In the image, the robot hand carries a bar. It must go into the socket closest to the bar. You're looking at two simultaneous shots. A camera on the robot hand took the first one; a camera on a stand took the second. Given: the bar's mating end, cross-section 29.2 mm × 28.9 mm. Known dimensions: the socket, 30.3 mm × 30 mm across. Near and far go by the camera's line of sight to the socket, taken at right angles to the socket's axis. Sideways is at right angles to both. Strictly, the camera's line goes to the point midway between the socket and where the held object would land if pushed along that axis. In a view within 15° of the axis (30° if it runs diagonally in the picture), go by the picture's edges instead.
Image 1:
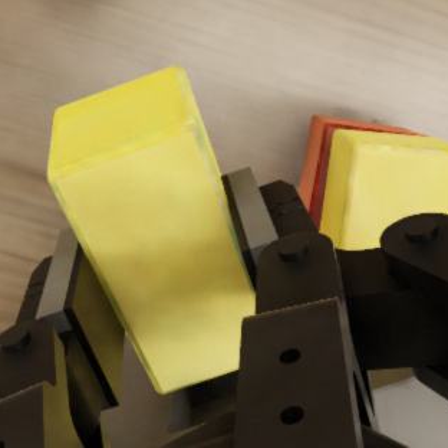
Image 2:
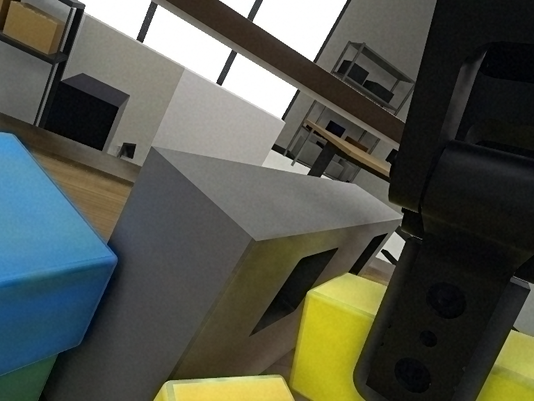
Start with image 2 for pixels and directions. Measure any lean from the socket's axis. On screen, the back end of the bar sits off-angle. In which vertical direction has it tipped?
Up

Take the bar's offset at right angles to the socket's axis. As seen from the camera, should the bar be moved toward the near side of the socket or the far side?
near

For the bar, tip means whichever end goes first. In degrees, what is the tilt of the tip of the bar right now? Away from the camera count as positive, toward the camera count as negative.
+13°

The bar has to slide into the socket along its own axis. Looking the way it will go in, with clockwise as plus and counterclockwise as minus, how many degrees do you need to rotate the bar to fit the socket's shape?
+2°

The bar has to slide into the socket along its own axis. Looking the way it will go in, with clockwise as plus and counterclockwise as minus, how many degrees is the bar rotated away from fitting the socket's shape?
-2°

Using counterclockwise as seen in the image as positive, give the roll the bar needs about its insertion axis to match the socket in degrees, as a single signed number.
-2

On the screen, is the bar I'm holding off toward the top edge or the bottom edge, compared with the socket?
bottom
